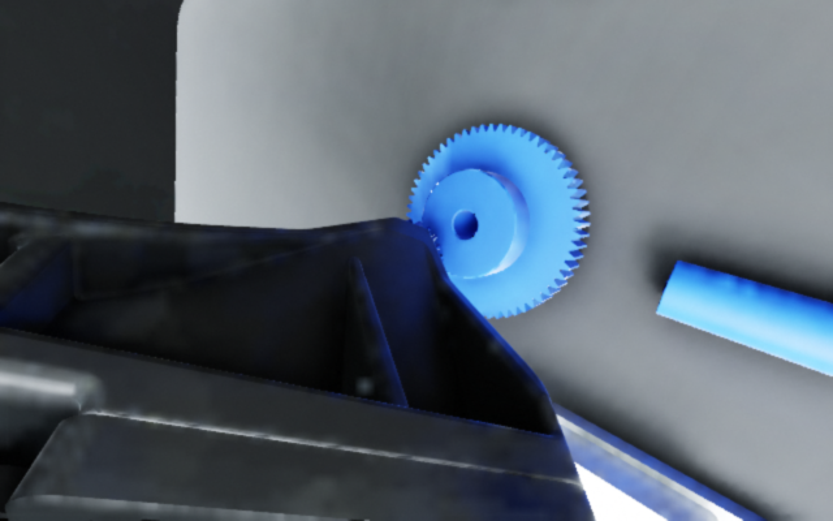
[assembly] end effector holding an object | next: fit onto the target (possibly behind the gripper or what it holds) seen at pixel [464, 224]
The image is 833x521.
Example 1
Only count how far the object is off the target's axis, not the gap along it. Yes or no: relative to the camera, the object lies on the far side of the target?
Yes

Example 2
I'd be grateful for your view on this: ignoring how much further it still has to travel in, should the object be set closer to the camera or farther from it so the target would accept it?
closer

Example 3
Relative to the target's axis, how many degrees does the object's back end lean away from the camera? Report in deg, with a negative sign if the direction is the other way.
-7

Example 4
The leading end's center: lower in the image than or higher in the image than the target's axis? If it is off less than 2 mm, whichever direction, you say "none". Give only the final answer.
Lower

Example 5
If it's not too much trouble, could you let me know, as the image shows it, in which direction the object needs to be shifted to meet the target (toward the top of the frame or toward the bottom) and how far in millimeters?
Toward the top of the frame, 7.3 mm

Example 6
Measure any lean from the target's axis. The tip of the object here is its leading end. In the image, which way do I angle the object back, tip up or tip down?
Tip down

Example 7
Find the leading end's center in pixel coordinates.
(412, 252)

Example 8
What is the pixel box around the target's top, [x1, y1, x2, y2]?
[421, 168, 516, 278]

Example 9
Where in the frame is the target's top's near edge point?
(516, 218)

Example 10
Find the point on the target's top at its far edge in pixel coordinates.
(421, 229)

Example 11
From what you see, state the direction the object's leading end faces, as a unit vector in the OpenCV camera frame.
[0.47, -0.32, 0.82]

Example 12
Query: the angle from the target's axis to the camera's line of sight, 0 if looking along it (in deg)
30 degrees

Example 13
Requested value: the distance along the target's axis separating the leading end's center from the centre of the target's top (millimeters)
4.4 mm

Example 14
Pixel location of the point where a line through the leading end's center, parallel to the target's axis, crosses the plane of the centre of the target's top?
(420, 251)

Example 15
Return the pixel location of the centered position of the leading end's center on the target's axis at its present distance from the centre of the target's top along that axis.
(457, 224)
